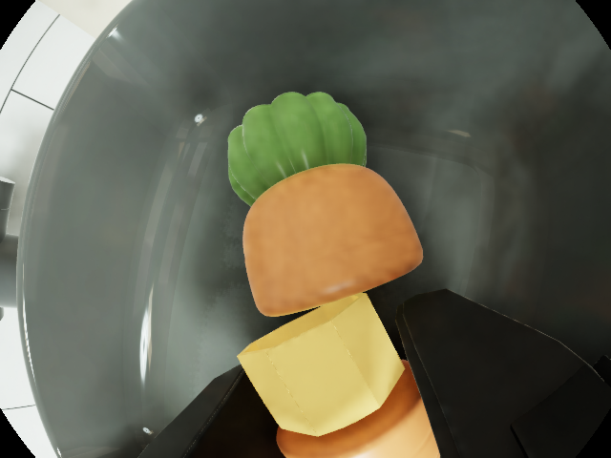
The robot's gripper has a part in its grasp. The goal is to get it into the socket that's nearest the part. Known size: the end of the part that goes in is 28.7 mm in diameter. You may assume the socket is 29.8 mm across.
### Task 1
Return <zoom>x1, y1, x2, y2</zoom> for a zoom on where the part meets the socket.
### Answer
<zoom>100, 78, 480, 458</zoom>
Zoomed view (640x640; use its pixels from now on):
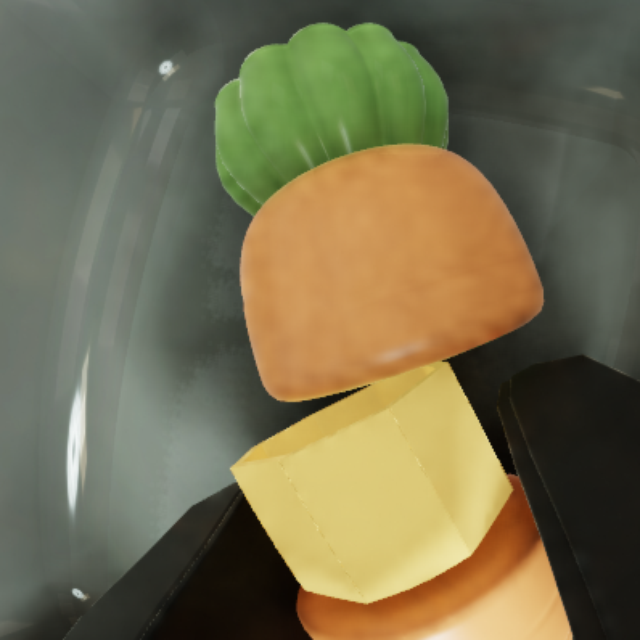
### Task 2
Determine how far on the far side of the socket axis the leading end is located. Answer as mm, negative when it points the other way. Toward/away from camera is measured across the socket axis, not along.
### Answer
1.6
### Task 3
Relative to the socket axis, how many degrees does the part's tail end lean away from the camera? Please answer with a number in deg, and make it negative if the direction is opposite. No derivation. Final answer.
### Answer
2
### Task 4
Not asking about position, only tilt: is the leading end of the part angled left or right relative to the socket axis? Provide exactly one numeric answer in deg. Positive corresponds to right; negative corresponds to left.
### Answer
-10
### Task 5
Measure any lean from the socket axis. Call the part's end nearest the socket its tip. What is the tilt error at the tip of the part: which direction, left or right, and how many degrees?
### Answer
Left, 10°
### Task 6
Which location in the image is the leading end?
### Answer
(338, 412)
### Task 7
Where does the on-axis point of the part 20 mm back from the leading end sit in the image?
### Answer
(408, 534)
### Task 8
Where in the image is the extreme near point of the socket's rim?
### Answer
(430, 362)
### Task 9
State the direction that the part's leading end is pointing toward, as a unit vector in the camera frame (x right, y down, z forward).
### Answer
[-0.46, -0.86, 0.22]
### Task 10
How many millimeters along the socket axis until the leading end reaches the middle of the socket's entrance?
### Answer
3.3 mm
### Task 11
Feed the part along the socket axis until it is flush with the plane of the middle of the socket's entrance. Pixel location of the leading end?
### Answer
(330, 387)
